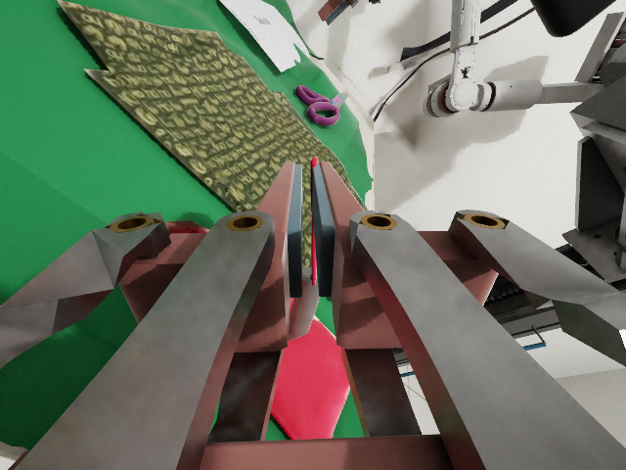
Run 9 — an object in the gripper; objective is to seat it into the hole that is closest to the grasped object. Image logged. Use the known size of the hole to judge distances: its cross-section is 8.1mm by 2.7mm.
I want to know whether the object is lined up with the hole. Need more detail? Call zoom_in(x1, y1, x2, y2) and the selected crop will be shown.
zoom_in(260, 220, 360, 320)
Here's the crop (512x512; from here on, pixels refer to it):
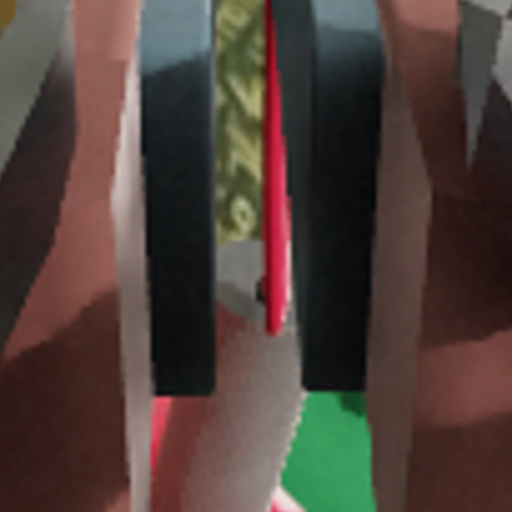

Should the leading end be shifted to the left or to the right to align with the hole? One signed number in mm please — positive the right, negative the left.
-1.8

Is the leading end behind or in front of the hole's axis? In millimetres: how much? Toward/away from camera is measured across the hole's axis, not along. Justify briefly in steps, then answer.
Leading end at [277, 320], hole at [270, 281]
Gap along the axis ≈ 1.7 mm
Pushed straight in, it lands at [273, 332]
Its miss has a component of 48.4 px toward the viewer
Scale that way ≈ 6.14 px/mm
Offset = 48.4 / 6.14 = 7.9 mm
Answer: In front, 7.9 mm

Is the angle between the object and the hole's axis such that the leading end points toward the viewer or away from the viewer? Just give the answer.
Toward

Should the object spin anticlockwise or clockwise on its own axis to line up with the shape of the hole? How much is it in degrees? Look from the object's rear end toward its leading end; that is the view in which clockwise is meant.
Unclear from this view: somewhere between 3 degrees clockwise and 26 degrees anticlockwise. I'd look again from closer, or from another side.

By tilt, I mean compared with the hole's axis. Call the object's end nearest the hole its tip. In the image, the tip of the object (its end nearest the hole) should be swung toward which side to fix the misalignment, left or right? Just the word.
left

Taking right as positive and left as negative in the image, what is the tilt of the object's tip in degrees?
13°

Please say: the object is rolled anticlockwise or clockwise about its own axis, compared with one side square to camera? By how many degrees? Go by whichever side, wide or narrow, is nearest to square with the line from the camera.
Can't tell exactly from this view: somewhere between 26 degrees clockwise and 2 degrees anticlockwise. I'd look again from closer, or from another side.

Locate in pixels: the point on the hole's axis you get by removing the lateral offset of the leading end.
[274, 269]

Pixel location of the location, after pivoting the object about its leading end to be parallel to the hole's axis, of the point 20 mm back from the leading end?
[325, 158]
